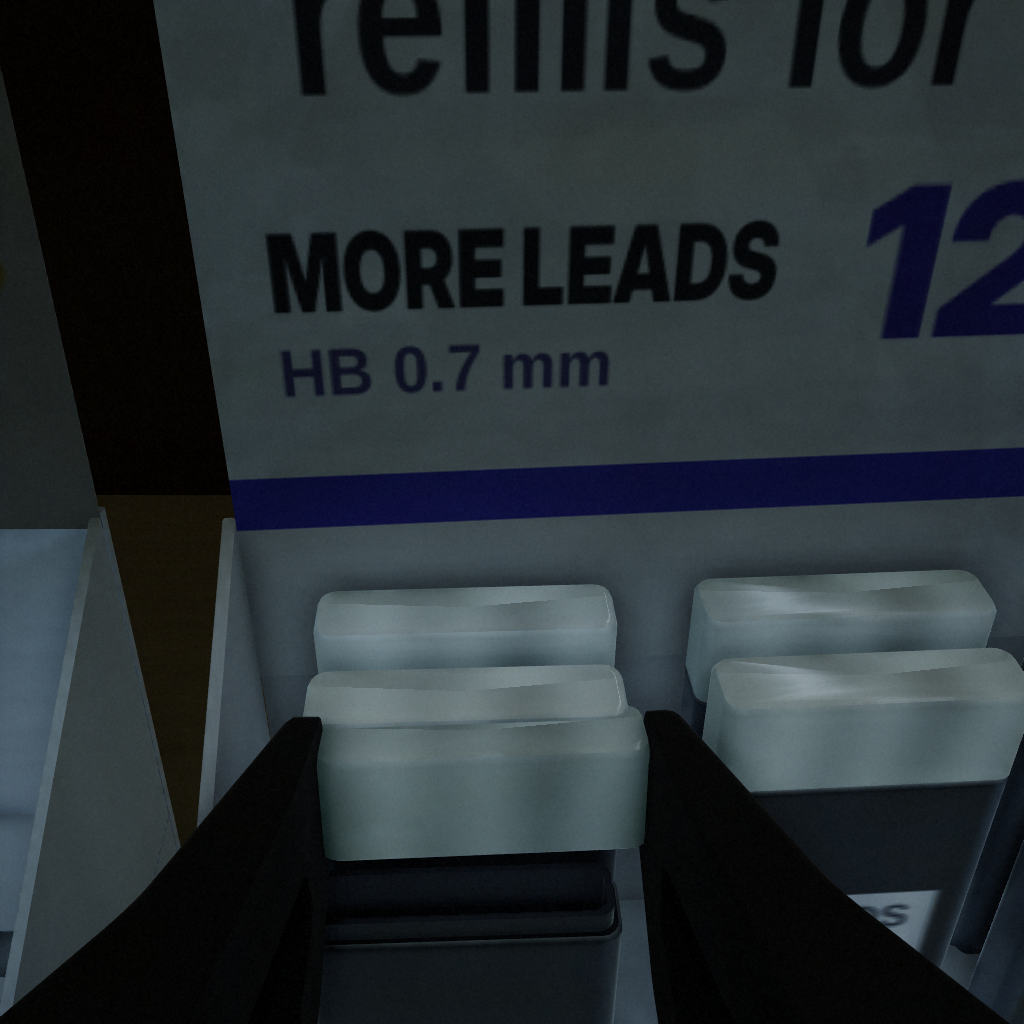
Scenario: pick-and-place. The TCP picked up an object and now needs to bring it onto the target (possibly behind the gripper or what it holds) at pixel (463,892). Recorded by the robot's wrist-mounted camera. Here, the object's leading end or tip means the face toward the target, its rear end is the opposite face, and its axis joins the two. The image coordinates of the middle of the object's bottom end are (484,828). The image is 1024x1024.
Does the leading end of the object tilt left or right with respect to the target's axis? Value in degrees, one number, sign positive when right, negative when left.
1

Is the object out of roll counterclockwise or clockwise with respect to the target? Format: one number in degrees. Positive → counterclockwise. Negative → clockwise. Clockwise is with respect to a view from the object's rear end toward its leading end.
0

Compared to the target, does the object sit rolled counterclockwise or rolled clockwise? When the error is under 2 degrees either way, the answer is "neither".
neither

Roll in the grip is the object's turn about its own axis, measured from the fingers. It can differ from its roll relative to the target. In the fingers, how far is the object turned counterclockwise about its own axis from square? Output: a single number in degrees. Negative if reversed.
1

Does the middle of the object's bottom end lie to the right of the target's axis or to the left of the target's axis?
Right

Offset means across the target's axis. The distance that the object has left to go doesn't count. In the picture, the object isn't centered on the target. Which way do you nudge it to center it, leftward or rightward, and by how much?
Leftward, 2.2 mm

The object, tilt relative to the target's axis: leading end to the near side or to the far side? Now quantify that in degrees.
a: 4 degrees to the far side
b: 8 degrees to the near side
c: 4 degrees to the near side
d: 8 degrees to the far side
b

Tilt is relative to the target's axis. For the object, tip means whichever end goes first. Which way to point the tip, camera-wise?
Away from the camera.

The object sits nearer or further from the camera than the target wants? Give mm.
Further, 3.3 mm.

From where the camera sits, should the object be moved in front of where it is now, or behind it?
in front
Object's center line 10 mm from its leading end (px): (482,747)
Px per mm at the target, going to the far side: 8.3
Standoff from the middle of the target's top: 5.6 mm
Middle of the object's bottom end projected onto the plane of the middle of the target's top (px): (484,865)
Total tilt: 9 degrees
